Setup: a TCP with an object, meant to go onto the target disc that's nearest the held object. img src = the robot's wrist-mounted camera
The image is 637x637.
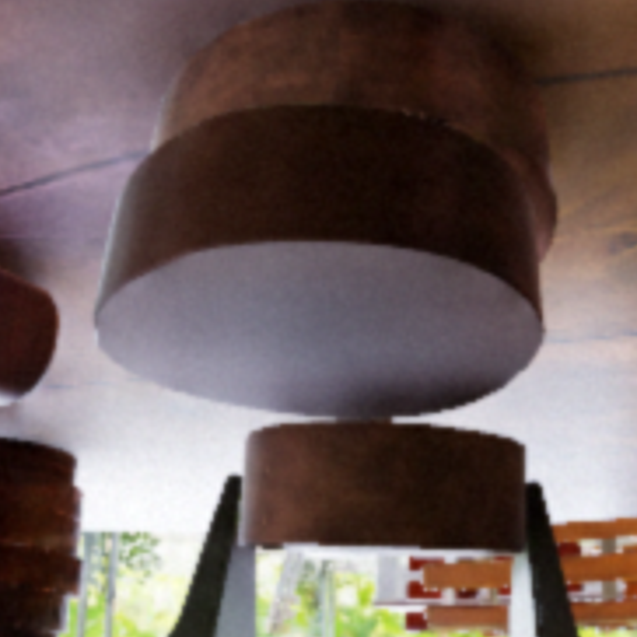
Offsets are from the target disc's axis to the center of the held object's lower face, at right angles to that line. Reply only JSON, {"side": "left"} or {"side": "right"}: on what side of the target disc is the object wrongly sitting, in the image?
{"side": "right"}

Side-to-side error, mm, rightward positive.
9.3 mm

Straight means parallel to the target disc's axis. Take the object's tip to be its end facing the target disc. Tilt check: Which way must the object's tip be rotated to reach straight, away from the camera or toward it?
The tip must be rotated 5° away from the camera.

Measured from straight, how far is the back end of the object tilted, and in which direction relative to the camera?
5°, away from the camera

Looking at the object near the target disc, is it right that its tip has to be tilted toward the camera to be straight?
No

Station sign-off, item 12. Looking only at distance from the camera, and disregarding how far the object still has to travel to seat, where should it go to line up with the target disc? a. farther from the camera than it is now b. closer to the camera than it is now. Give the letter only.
b

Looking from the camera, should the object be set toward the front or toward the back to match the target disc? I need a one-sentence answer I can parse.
It should be set toward the front.
